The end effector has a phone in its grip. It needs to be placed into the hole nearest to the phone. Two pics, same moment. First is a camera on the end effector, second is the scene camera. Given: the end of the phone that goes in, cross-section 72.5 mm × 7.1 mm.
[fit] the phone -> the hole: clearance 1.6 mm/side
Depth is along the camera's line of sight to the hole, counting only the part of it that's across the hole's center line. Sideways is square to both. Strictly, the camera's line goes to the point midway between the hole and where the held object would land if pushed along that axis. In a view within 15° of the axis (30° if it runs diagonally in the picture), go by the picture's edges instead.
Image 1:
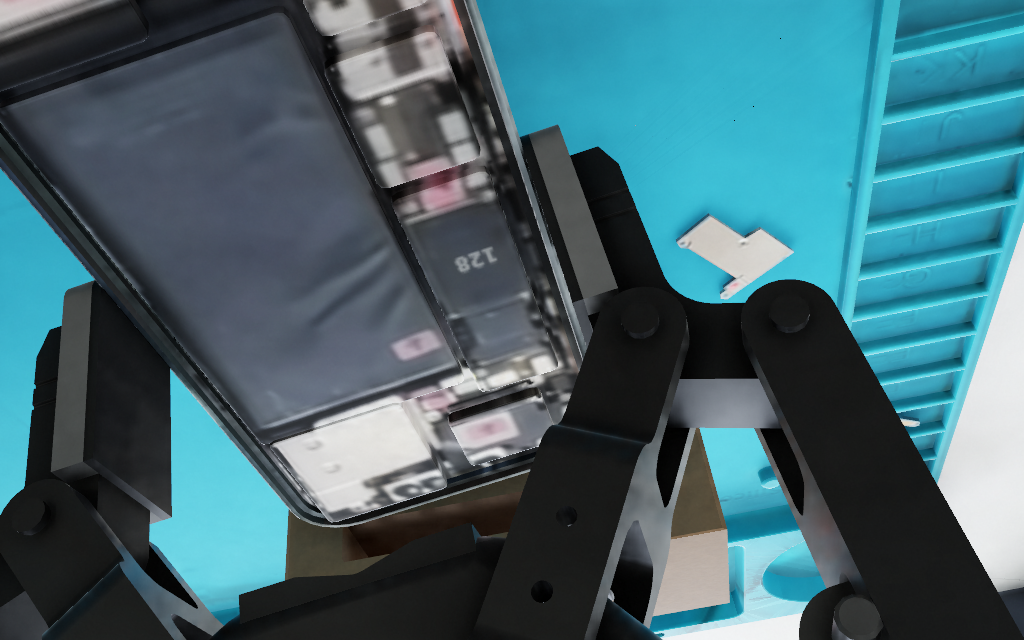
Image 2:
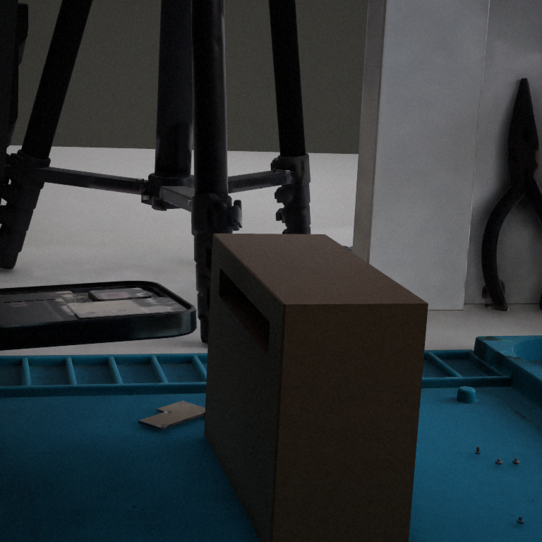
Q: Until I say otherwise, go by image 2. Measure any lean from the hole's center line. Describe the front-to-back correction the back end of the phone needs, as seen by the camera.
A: Leaning away from the camera
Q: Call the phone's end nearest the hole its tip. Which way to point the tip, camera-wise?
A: Toward the camera.
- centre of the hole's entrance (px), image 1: (490, 515)
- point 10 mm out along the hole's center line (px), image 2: (211, 308)
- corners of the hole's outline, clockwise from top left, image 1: (342, 524), (638, 469), (646, 506), (342, 562)
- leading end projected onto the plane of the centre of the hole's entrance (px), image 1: (483, 524)
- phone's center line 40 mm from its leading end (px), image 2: (52, 313)
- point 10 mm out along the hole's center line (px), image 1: (482, 496)
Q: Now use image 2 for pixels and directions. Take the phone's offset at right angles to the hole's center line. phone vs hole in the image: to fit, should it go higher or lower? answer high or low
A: low
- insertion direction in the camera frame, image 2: [0.97, 0.00, 0.24]
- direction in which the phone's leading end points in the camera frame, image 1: [0.26, 0.64, 0.72]
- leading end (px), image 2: (177, 304)
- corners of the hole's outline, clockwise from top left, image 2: (220, 267), (269, 322), (268, 356), (218, 295)
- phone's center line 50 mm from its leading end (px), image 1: (386, 344)
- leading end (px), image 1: (463, 480)
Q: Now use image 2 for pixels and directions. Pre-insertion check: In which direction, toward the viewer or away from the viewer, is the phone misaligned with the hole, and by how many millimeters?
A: Toward the viewer, 2.4 mm
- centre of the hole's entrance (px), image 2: (241, 308)
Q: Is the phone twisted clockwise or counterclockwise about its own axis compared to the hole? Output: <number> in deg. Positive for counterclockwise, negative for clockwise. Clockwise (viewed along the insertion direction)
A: 5
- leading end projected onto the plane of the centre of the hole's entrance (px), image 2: (243, 304)
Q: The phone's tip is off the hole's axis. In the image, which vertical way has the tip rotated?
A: Up
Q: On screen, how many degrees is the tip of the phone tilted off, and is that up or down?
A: 3°, up
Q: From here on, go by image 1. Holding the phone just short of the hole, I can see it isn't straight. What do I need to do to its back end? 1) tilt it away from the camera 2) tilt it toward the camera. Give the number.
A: 2
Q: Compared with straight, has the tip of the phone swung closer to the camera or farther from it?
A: closer
